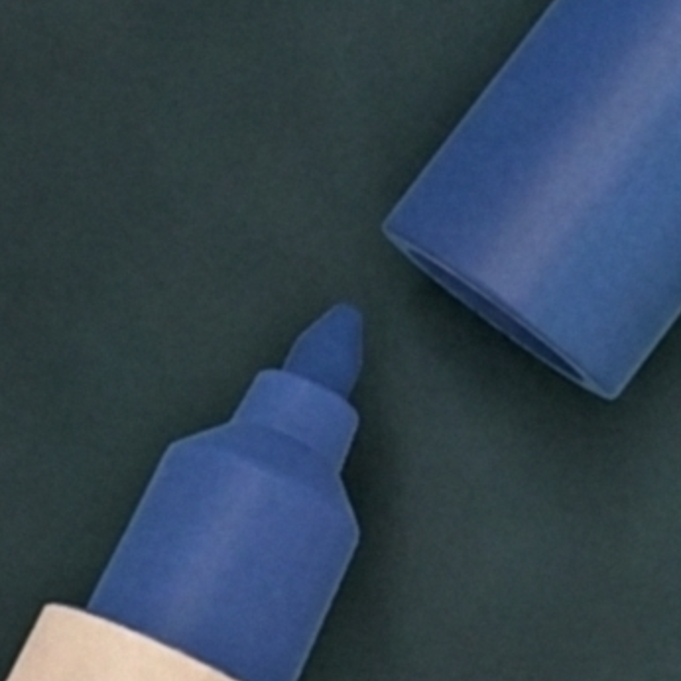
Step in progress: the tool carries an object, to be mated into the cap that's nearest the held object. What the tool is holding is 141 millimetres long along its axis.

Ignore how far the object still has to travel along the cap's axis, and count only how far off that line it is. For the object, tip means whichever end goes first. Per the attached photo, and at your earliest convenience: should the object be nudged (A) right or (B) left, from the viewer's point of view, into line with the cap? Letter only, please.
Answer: A

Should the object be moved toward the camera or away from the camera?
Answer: away from the camera

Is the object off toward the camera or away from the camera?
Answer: toward the camera

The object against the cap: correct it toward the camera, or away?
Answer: away

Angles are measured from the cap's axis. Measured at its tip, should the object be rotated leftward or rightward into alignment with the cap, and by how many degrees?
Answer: Rightward, 12°

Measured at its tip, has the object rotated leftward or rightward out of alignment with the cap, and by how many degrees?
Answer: Leftward, 12°

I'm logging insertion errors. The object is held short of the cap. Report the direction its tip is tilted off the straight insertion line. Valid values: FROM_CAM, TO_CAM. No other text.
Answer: FROM_CAM

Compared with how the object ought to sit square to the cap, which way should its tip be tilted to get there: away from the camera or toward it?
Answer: Toward it

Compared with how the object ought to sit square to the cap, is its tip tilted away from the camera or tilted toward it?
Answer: Away from the camera
